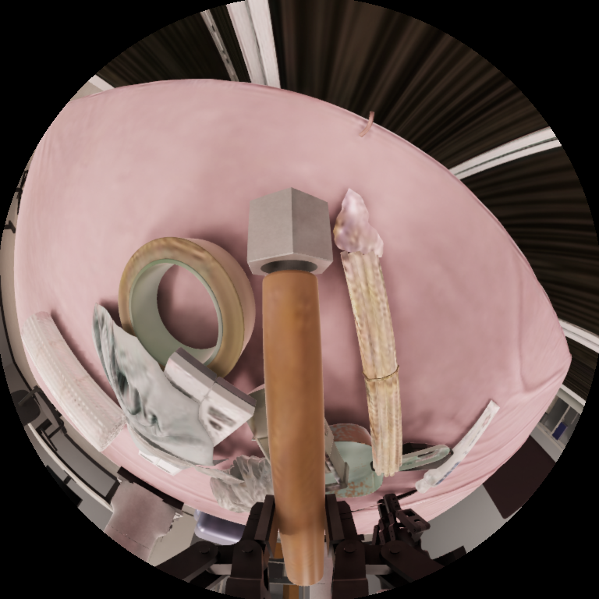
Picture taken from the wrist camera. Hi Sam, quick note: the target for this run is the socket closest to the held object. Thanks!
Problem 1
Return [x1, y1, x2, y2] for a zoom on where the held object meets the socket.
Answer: [170, 230, 440, 500]
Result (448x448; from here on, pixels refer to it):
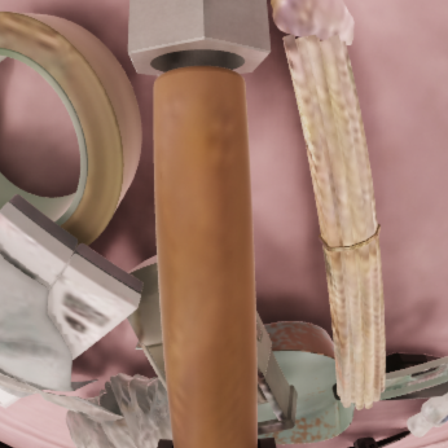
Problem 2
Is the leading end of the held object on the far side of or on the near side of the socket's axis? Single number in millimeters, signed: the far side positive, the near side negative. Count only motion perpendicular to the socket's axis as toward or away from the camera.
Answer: 2.0
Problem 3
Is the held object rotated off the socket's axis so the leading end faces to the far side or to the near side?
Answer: far side
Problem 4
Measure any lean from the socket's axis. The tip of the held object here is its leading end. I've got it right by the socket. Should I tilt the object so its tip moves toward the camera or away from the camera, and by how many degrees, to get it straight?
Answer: Tip toward the camera, 6°
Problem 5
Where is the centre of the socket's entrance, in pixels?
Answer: [197, 63]
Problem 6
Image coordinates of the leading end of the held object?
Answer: [199, 79]
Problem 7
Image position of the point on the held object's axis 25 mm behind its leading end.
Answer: [202, 165]
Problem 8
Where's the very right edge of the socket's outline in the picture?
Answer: [244, 62]
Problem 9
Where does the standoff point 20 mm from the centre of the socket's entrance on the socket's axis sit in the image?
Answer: [199, 132]
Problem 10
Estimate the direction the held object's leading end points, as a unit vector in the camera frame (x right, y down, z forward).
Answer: [-0.04, -0.97, 0.22]
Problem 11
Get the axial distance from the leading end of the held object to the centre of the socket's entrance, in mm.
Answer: 4.4 mm
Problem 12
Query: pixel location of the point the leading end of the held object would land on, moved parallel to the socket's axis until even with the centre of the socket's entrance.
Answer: [198, 65]
